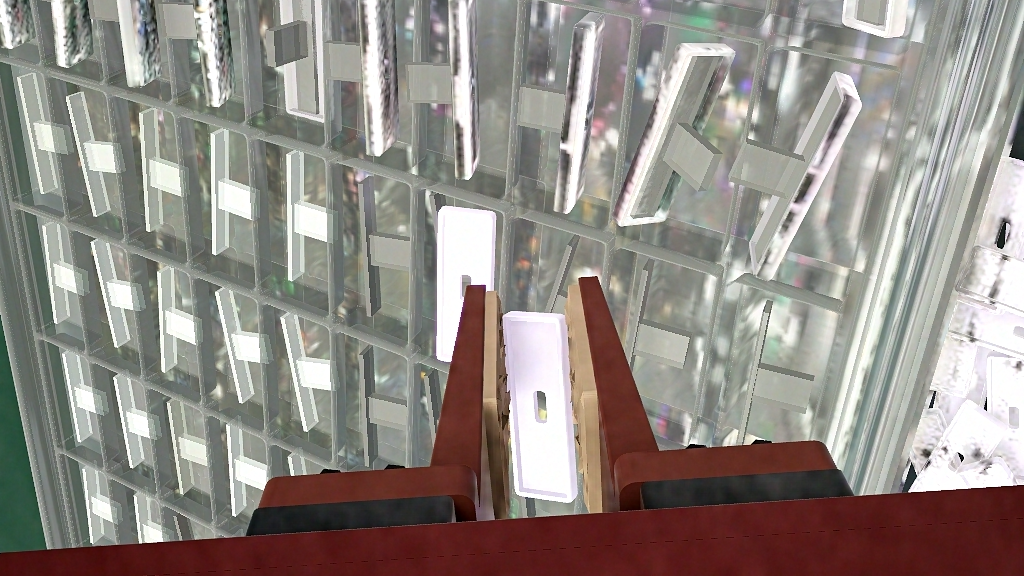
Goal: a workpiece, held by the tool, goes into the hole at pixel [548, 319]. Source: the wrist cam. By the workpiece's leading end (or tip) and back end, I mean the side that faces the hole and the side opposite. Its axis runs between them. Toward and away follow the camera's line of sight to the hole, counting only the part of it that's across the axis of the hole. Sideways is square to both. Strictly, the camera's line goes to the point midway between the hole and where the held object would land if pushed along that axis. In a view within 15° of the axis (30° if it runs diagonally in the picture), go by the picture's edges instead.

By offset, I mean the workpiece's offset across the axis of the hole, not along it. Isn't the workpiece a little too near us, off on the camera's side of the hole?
Yes
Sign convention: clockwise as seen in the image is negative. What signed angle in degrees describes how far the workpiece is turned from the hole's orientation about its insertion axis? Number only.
14
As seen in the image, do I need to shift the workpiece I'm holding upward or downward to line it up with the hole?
upward
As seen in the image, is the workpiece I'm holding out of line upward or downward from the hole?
downward
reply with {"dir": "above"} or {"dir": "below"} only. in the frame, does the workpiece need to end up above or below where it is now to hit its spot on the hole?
{"dir": "above"}
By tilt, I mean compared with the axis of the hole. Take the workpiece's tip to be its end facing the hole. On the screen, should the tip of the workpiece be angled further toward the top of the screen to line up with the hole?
Yes
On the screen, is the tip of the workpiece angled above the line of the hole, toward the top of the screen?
No
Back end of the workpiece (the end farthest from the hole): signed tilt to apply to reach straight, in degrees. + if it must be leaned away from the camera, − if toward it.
10°
